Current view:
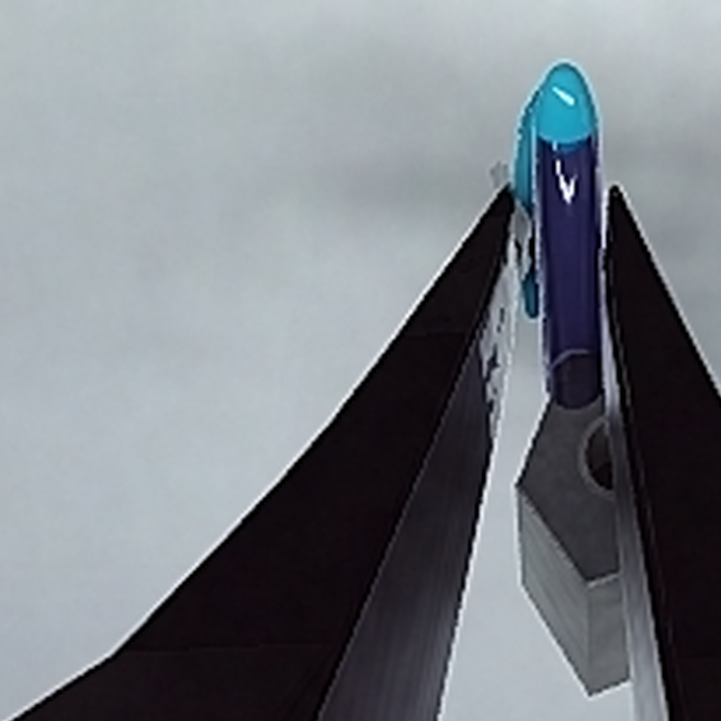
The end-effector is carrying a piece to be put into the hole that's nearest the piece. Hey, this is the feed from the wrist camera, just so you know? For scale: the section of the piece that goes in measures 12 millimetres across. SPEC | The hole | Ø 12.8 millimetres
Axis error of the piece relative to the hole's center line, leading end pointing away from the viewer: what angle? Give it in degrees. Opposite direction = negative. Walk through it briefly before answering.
Leading end at (575, 376)
50 mm back along its center line: (567, 155)
If it were straight, that would be at (567, 142)
The difference has a component of 12.5 px toward the viewer
At about 3.39 px/mm, that's 12.5 / 3.39 = 3.7 mm
Its tail end leans asin(3.7 / 50) = 4° that way, so its leading end points away from the viewer
Final answer: 4
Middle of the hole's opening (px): (617, 453)
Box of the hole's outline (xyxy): [585, 419, 649, 490]
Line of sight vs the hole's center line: 35°

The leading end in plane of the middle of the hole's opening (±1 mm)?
No
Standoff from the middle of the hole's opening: 20.0 mm
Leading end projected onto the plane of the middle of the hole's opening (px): (578, 457)
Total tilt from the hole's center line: 4°
